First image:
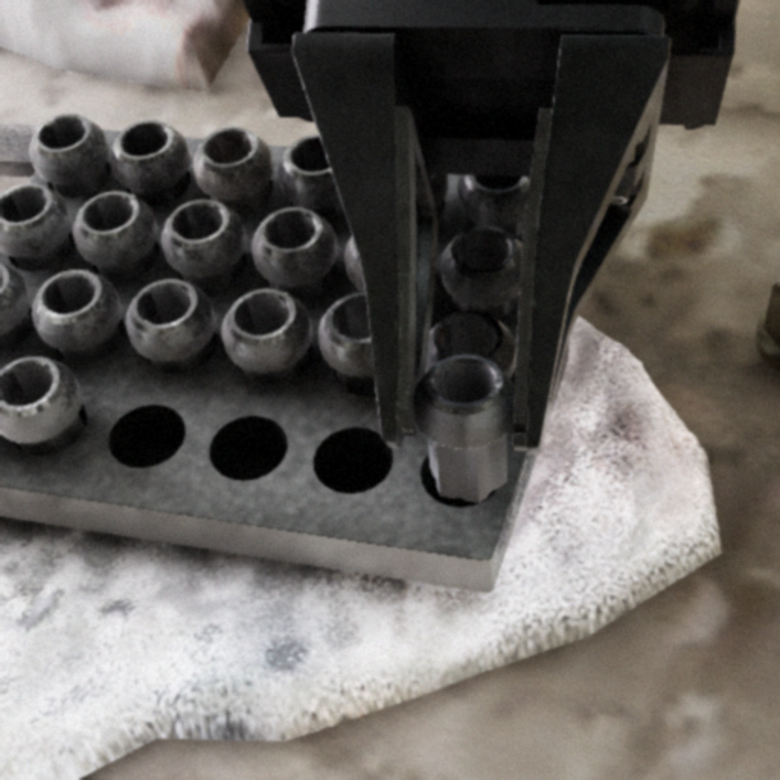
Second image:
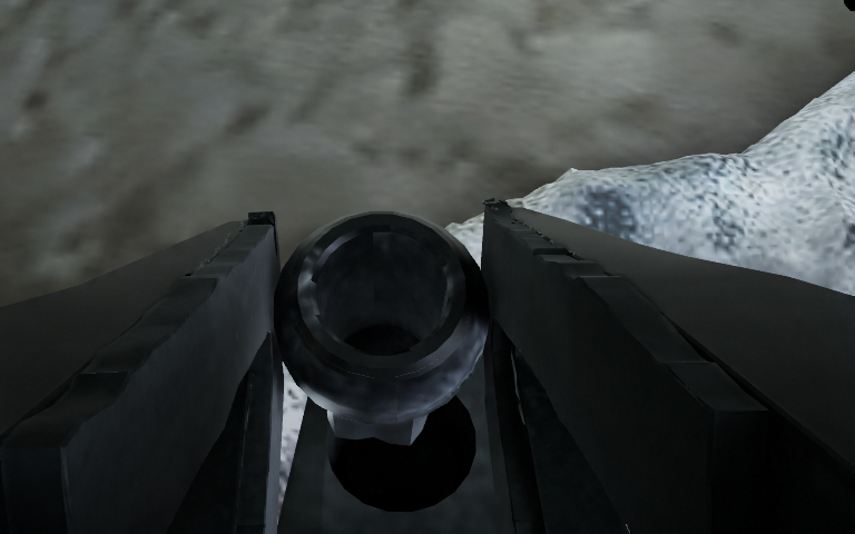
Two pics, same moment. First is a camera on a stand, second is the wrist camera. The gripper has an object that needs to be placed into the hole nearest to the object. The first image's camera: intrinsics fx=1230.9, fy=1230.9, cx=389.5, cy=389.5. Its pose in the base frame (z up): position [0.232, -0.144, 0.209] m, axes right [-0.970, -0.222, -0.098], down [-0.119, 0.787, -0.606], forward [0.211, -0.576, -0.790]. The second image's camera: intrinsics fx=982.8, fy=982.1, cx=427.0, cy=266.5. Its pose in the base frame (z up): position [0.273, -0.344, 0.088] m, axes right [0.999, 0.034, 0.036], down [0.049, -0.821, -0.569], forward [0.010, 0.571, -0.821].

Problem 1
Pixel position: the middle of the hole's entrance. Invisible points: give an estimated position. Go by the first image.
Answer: (461,472)
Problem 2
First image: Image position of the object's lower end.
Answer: (468,475)
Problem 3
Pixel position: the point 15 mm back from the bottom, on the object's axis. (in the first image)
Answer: (466,426)
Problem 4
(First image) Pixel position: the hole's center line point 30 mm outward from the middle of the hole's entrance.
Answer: (453,392)
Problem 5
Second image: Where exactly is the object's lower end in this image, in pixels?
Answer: (381,381)
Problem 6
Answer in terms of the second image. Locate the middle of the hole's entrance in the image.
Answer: (401,440)
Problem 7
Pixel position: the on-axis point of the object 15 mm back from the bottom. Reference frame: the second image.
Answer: (381,337)
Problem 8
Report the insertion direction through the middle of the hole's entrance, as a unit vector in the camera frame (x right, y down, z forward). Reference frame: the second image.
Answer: [-0.04, 0.57, 0.82]
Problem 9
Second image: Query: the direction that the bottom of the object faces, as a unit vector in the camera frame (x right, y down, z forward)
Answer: [-0.05, 0.42, 0.91]
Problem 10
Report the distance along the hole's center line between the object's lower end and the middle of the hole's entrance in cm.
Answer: 0.65 cm
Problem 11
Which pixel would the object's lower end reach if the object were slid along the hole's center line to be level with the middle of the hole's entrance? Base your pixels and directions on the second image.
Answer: (381,405)
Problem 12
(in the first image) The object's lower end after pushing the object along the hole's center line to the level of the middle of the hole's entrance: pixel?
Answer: (469,491)
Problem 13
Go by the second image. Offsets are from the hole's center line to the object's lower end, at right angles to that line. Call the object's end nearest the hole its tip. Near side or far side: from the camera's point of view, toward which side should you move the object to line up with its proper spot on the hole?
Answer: Near side
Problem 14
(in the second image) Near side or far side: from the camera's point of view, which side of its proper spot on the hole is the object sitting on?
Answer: Far side
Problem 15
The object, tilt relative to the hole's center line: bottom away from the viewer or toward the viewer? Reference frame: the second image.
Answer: Away
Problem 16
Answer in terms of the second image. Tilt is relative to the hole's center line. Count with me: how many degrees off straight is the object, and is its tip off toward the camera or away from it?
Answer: 10 degrees, away from the camera.
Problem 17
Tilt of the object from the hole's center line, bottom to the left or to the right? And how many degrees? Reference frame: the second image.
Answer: 1° left
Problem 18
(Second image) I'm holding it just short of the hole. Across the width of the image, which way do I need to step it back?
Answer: To the right.
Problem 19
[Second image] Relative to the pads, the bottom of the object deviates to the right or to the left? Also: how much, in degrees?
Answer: 0°
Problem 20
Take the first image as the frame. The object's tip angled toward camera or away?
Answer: toward
